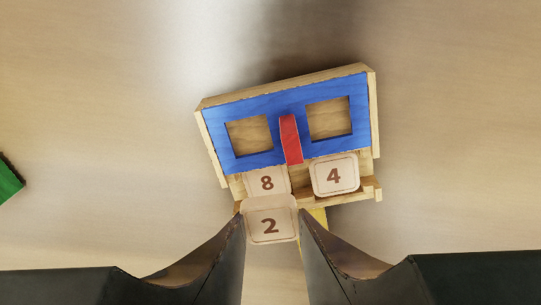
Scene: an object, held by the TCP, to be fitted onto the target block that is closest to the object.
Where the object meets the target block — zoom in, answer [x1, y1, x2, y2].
[180, 110, 310, 240]
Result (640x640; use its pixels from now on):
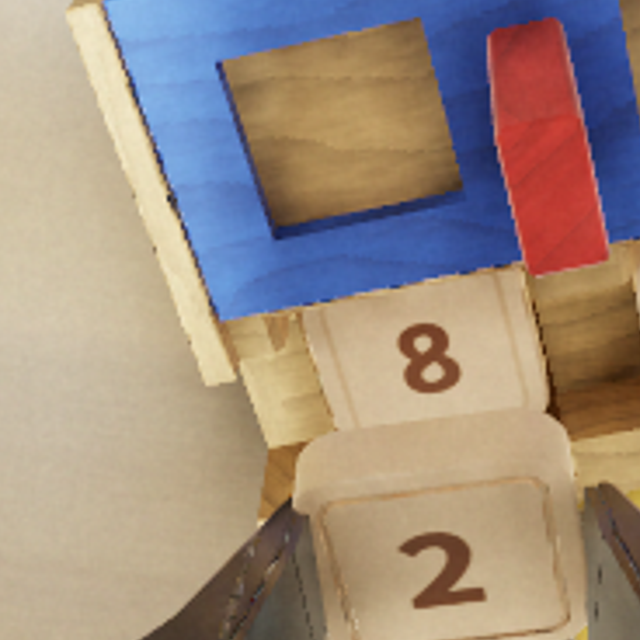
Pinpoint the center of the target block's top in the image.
[425, 357]
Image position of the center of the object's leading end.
[445, 514]
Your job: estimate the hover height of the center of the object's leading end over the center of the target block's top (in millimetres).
31.7
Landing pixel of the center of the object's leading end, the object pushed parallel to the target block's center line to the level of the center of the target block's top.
[443, 345]
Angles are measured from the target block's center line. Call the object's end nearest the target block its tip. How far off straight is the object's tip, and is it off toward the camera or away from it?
5°, toward the camera
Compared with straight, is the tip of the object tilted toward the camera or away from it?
The tip is tilted 5° toward the camera.
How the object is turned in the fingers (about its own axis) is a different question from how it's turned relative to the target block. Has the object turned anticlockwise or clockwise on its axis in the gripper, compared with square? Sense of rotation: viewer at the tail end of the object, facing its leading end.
Anticlockwise
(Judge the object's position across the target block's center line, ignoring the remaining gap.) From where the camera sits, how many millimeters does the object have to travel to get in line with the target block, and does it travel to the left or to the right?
2.3 mm, to the left
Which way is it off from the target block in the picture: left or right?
Right
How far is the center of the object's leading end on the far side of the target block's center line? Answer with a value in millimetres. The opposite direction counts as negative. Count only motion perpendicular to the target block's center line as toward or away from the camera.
-1.9
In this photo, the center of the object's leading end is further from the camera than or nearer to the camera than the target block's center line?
Nearer
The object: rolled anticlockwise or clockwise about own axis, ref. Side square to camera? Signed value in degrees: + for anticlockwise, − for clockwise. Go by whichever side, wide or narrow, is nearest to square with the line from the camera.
8
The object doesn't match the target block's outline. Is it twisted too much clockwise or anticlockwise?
clockwise
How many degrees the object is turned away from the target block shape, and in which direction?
4° clockwise
